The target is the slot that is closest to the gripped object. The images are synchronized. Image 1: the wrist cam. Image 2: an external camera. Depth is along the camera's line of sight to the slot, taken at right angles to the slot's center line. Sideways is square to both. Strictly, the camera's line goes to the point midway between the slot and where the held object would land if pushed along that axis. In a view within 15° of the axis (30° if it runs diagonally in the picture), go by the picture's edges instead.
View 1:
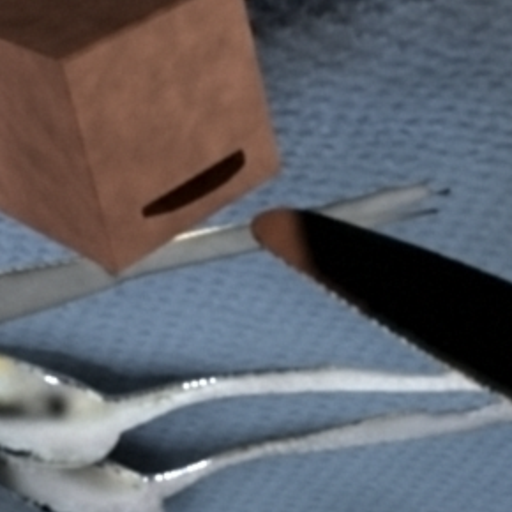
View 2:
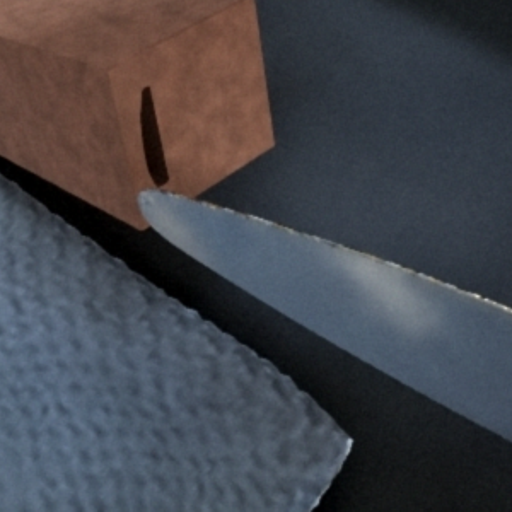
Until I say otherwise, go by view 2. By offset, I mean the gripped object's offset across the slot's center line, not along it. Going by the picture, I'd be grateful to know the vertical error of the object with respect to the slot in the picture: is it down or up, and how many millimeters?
Down, 10.2 mm
